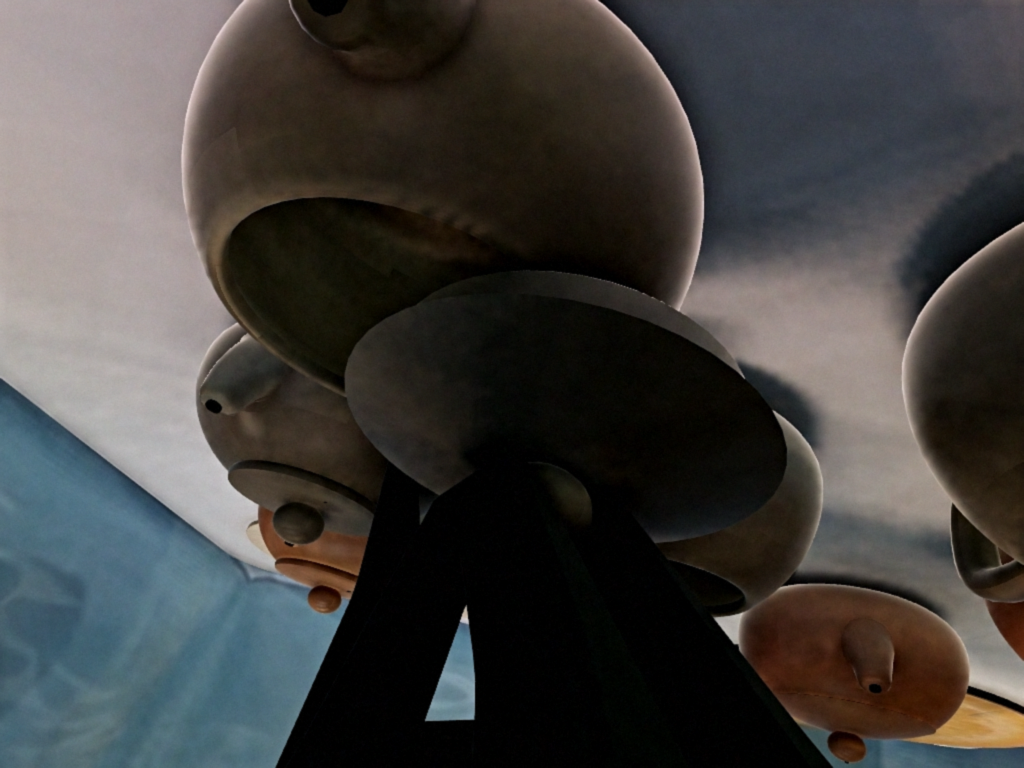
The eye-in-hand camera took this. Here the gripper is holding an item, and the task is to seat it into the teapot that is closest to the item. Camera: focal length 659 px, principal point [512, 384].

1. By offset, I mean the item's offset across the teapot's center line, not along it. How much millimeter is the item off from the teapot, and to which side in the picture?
24.9 mm to the right
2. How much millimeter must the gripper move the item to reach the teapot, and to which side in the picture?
24.9 mm to the left
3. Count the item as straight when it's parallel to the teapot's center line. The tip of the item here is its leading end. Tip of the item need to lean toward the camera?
Yes
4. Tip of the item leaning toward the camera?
No
